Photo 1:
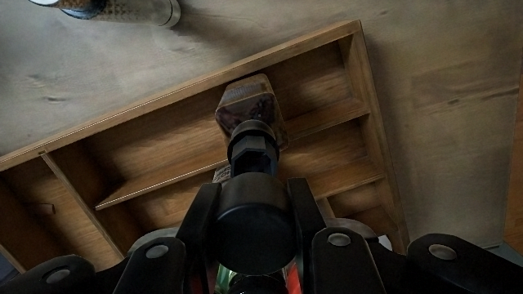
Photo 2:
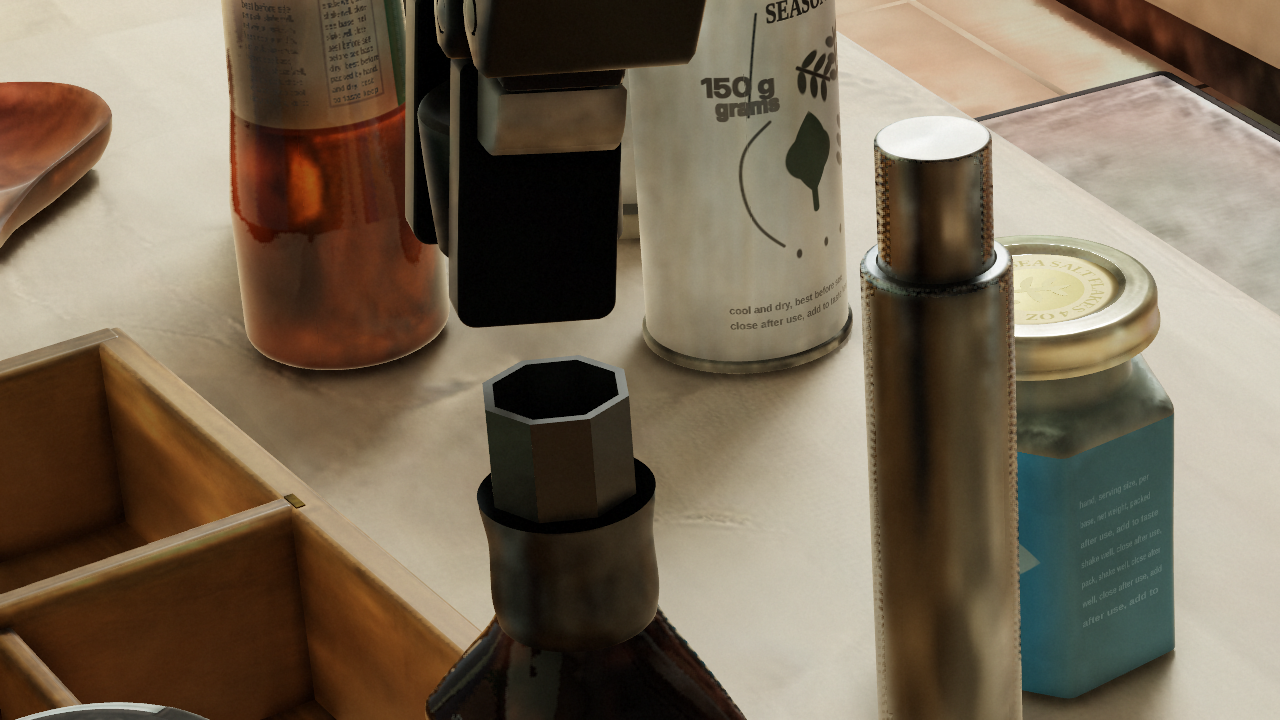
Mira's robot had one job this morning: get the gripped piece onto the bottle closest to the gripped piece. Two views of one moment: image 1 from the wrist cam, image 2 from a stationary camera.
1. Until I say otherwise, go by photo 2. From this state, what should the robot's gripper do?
Move the gripped piece 1.6 mm right. Then slide it straight on.
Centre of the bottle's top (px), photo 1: (253, 169)
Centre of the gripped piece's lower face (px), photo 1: (254, 203)
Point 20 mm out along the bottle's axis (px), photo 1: (254, 193)
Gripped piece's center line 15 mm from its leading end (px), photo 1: (254, 230)
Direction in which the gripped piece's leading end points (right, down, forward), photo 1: [-0.02, -0.37, 0.93]
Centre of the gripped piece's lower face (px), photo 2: (530, 233)
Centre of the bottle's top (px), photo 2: (554, 389)
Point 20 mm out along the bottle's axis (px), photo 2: (543, 261)
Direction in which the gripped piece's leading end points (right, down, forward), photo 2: [0.07, 0.90, 0.43]
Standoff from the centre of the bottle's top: 24.4 mm
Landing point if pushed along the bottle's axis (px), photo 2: (543, 390)
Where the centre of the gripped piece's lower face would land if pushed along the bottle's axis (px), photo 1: (253, 172)
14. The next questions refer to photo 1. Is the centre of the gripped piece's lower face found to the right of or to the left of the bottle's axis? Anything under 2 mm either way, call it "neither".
neither
